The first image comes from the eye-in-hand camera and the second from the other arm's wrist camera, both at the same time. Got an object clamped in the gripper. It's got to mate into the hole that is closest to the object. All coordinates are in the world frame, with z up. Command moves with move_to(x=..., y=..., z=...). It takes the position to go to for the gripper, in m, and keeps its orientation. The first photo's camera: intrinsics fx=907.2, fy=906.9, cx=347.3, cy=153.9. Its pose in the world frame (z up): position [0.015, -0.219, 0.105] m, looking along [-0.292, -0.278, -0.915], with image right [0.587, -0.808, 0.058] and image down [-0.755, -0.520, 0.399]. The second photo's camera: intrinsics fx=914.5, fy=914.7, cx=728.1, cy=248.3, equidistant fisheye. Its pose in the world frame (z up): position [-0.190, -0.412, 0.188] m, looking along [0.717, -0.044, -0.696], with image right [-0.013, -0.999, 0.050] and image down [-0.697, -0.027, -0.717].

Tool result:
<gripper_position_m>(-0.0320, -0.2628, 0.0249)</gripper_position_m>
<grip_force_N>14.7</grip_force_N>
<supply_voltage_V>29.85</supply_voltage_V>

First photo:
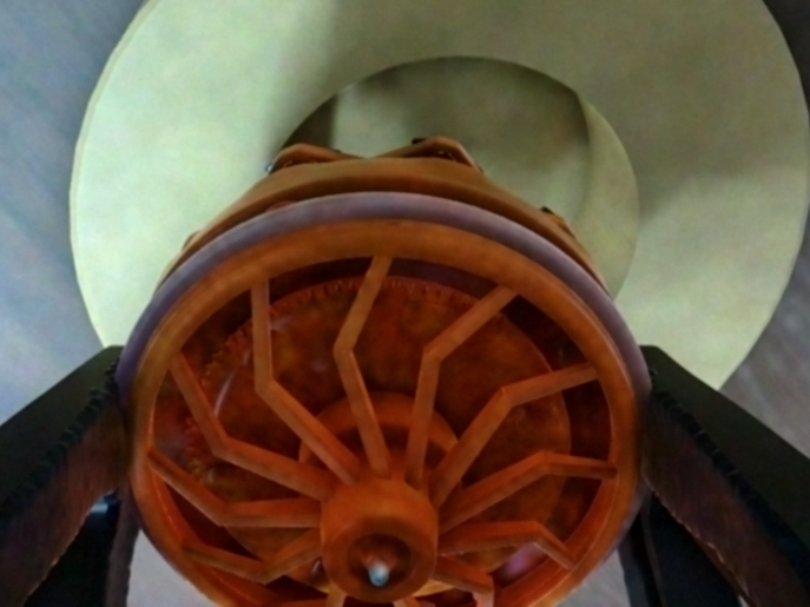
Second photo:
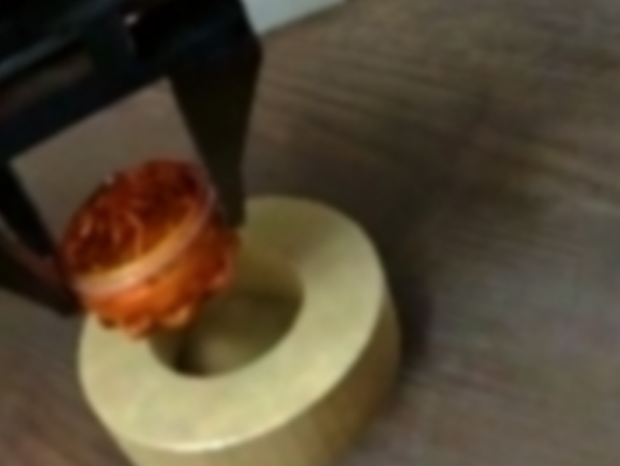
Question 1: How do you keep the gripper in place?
move_to(x=-0.0320, y=-0.2628, z=0.0249)
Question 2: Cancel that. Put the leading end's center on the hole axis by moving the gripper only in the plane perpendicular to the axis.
move_to(x=-0.0254, y=-0.2717, z=0.0249)
